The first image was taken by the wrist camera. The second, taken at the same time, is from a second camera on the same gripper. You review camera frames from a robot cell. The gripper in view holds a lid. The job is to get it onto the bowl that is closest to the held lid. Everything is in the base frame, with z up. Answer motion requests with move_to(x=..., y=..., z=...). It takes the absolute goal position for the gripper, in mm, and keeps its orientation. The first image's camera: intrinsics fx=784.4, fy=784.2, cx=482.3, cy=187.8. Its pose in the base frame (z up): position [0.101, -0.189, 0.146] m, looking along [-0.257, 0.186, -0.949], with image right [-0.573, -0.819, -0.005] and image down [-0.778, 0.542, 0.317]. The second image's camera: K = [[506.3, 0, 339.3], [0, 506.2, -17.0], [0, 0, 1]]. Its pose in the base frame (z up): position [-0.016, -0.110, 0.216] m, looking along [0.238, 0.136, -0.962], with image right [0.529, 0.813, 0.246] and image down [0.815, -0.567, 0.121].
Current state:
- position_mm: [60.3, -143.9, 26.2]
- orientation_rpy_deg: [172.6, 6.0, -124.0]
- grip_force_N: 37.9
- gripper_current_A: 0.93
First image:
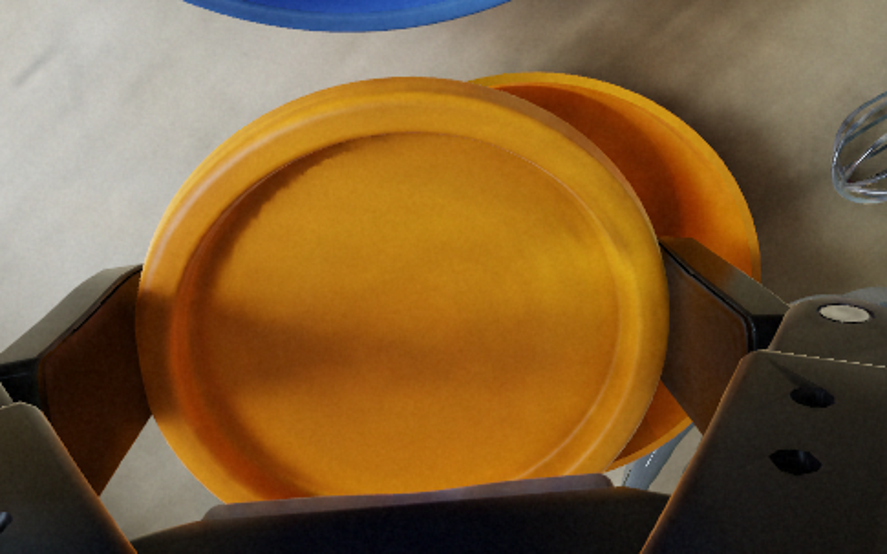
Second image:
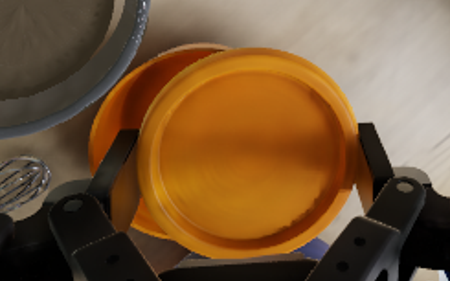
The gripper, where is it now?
[60.3, -143.9, 26.2]

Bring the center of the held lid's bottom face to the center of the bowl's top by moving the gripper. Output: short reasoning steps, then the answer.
Now at [60.3, -143.9, 26.2]
Move by [-10.1, -15.3, -9.9]
x: 60.3 - 10.1 = 50.2
y: -143.9 - 15.3 = -159.2
z: 26.2 - 9.9 = 16.3
Answer: move_to(x=50.2, y=-159.2, z=16.3)

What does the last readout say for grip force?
37.9 N

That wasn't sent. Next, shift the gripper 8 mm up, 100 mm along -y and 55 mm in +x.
move_to(x=115.3, y=-243.9, z=34.2)
